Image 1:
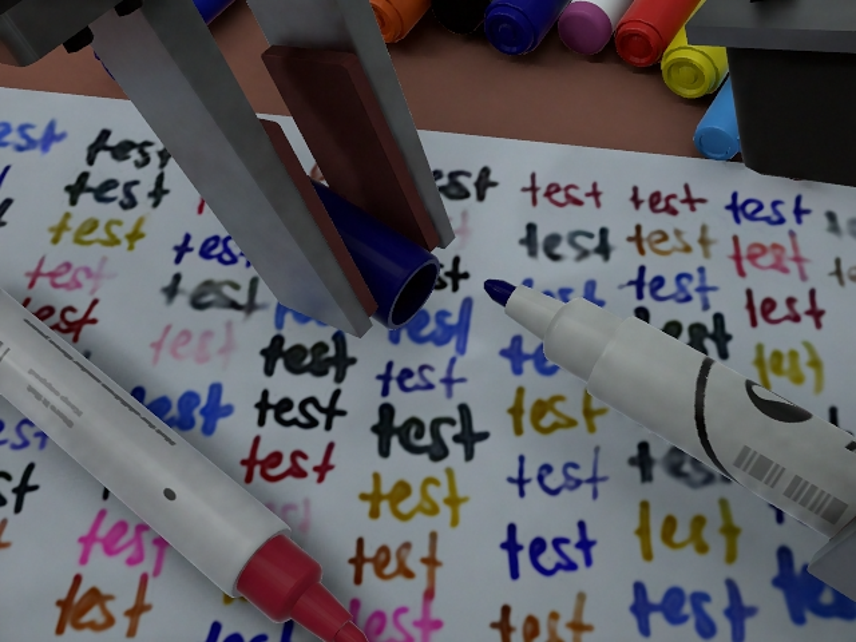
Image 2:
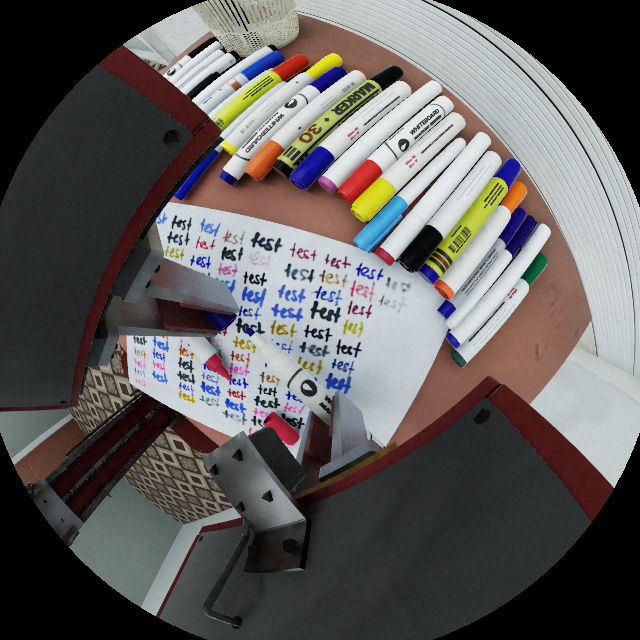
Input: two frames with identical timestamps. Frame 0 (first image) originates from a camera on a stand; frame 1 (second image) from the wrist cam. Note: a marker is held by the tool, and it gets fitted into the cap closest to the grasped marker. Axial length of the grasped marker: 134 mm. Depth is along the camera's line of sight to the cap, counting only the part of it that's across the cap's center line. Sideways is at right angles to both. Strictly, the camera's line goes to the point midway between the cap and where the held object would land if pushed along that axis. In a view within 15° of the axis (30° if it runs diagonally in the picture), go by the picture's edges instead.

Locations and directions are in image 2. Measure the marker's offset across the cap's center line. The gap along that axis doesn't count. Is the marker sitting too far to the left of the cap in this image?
No
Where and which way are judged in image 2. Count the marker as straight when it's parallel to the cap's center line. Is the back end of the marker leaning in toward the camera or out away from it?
toward
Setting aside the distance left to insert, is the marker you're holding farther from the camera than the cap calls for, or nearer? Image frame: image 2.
Nearer
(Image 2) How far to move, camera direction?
6.2 mm away from the camera.
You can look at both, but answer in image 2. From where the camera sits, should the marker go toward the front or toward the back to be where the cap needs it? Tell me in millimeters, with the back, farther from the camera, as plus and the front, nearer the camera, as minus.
+6.2 mm
